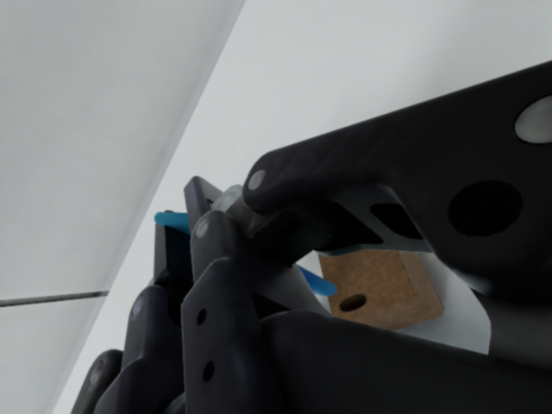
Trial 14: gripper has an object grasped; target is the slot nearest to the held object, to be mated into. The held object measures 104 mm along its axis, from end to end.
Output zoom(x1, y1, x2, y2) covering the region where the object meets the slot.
zoom(290, 250, 390, 350)
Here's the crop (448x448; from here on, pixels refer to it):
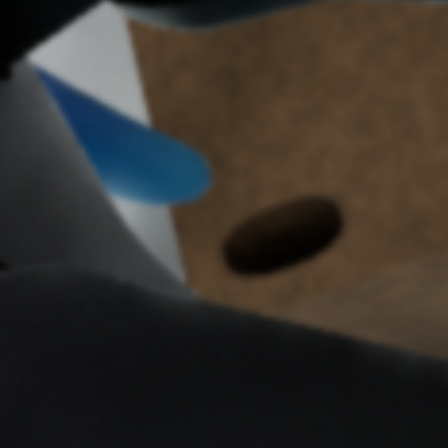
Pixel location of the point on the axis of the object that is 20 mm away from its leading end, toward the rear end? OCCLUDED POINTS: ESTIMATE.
(98, 145)
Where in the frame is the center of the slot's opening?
(281, 236)
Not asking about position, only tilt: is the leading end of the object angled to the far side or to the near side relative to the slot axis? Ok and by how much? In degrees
0 degrees
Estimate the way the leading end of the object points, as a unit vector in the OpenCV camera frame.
[0.64, 0.43, 0.64]
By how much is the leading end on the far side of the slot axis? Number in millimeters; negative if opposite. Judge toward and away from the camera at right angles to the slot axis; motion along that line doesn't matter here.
6.5
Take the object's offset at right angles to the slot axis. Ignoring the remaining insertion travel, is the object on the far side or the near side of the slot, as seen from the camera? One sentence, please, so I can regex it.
It is on the far side.
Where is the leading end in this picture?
(193, 192)
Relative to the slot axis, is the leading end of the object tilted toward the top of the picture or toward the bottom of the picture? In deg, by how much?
0 degrees
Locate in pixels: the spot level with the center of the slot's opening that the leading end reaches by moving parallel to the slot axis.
(239, 214)
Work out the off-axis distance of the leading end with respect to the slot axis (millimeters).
6.5 mm
